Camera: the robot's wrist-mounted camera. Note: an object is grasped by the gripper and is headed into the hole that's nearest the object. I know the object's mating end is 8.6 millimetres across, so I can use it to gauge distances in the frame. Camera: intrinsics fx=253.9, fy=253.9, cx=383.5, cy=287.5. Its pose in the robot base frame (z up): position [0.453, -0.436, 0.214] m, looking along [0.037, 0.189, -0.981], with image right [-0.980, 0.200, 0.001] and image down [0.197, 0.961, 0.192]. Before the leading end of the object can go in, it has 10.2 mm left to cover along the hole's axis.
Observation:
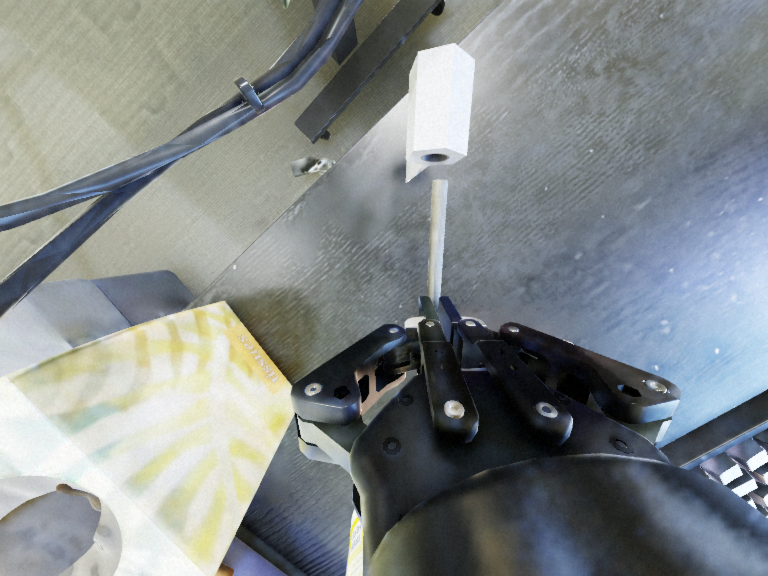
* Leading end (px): (440, 179)
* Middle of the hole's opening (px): (434, 157)
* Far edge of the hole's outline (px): (434, 161)
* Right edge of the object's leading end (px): (448, 179)
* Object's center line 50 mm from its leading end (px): (435, 266)
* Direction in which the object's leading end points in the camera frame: [-0.01, -0.94, -0.35]
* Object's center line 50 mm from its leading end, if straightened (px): (433, 268)
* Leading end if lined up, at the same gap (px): (433, 178)
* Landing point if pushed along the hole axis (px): (441, 160)
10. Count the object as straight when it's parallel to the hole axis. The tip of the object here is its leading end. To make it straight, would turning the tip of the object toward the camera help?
No
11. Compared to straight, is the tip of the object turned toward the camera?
Yes
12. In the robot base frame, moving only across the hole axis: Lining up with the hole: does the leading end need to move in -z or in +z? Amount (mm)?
+z, 3.8 mm
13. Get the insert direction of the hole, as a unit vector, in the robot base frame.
[-0.23, -0.97, 0.00]
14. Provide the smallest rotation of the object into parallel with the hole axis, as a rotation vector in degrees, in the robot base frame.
[9, -2, -3]
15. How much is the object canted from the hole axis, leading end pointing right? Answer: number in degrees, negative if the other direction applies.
-0.9
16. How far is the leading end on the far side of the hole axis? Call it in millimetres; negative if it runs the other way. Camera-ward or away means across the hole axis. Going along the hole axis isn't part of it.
4.6
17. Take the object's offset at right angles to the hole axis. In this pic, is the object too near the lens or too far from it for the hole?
Too far
